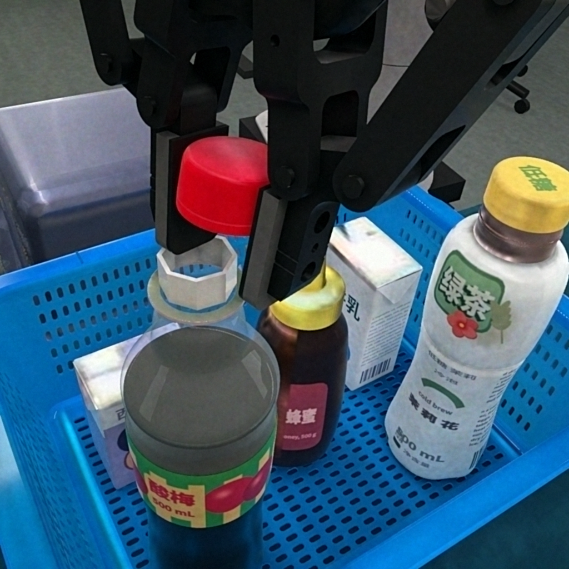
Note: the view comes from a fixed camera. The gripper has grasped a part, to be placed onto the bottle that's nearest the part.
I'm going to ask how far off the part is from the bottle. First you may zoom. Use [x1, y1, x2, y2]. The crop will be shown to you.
[130, 100, 370, 340]
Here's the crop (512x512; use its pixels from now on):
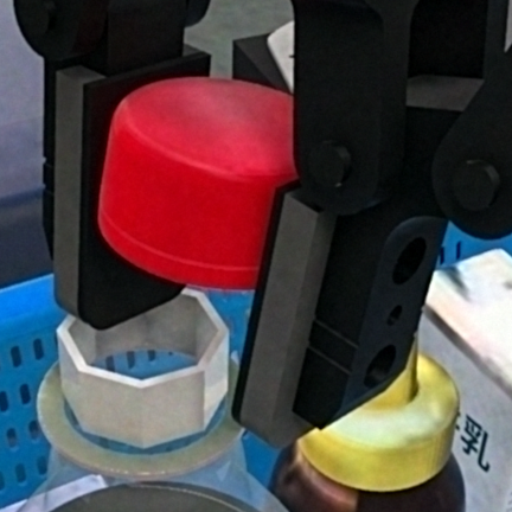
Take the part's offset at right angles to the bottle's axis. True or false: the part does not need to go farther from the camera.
False
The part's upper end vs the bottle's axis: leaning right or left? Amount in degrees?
right, 6°
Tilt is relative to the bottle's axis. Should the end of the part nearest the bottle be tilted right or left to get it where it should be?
right
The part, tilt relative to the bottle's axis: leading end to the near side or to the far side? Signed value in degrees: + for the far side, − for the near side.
-7
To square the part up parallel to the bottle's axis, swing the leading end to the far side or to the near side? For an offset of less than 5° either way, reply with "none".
far side
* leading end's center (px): [215, 230]
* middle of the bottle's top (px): [143, 330]
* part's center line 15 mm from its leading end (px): [229, 125]
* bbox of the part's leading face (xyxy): [97, 176, 328, 291]
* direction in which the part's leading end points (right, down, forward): [-0.17, 0.81, 0.57]
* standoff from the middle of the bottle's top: 25.0 mm
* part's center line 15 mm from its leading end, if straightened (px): [216, 132]
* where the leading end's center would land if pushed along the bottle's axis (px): [213, 370]
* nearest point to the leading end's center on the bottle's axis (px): [139, 190]
